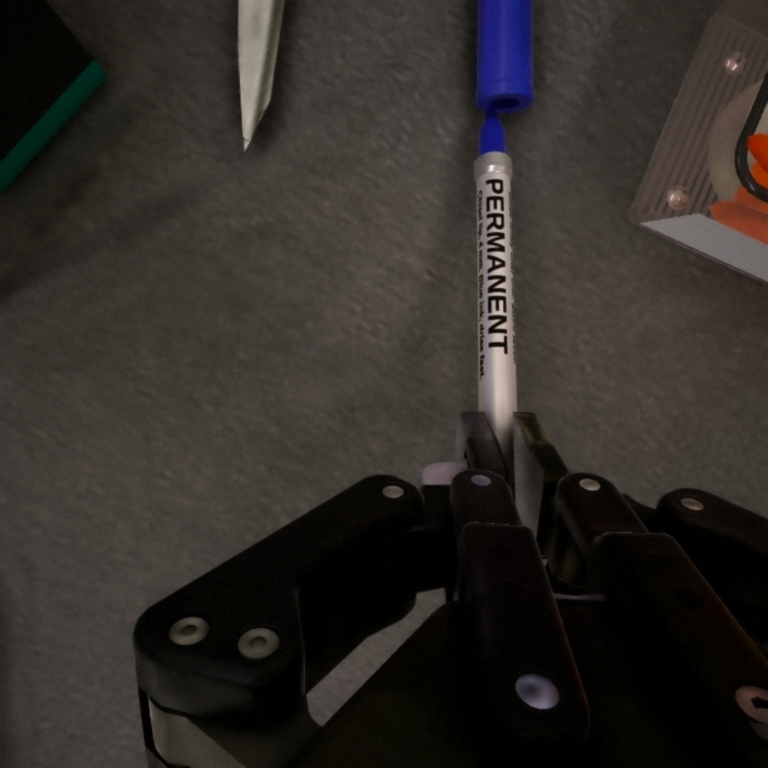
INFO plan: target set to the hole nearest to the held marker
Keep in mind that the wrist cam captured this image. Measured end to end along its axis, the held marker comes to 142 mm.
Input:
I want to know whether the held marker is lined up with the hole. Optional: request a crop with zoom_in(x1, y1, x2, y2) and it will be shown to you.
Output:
zoom_in(430, 70, 560, 200)
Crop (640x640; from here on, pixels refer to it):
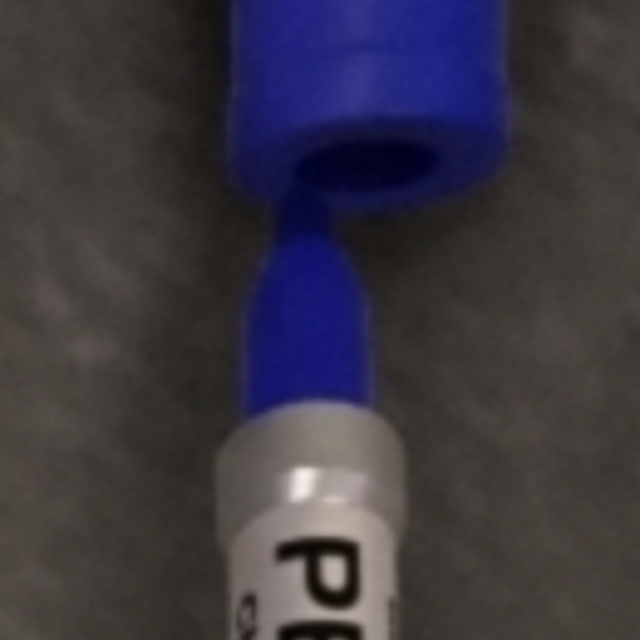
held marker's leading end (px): (302, 182)
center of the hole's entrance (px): (366, 167)
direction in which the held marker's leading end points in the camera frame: [0.04, -0.95, 0.32]
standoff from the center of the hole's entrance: 2 mm
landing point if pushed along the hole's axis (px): (302, 150)
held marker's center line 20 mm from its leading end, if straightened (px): (299, 486)
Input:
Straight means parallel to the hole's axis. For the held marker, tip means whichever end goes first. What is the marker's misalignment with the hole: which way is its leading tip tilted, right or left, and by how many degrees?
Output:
Left, 2 degrees
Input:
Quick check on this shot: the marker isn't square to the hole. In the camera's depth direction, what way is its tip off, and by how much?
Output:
Away from the camera, 24°
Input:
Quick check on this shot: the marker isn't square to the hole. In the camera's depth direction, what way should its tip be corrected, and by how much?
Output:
Toward the camera, 24°
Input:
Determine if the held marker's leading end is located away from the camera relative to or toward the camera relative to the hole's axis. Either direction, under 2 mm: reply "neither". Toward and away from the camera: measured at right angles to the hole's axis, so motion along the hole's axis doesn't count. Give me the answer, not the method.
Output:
toward
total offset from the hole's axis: 6 mm
